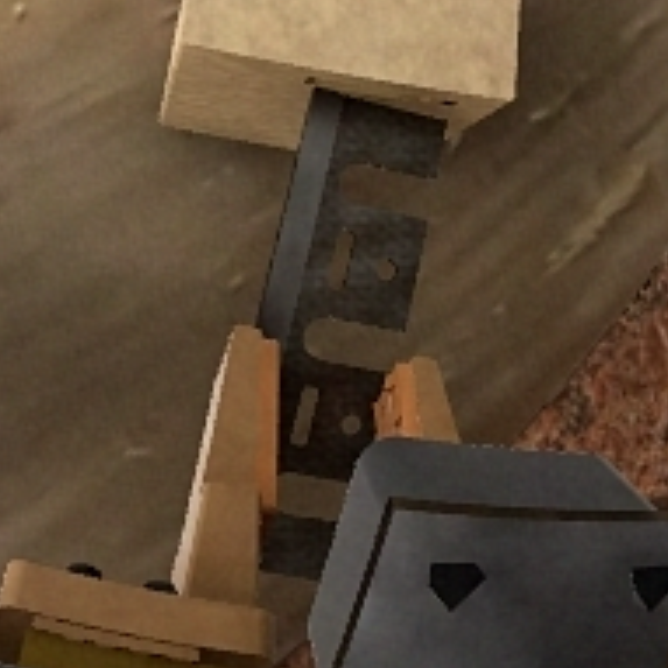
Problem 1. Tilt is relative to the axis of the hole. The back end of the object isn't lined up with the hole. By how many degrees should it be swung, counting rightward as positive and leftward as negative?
+5.4°
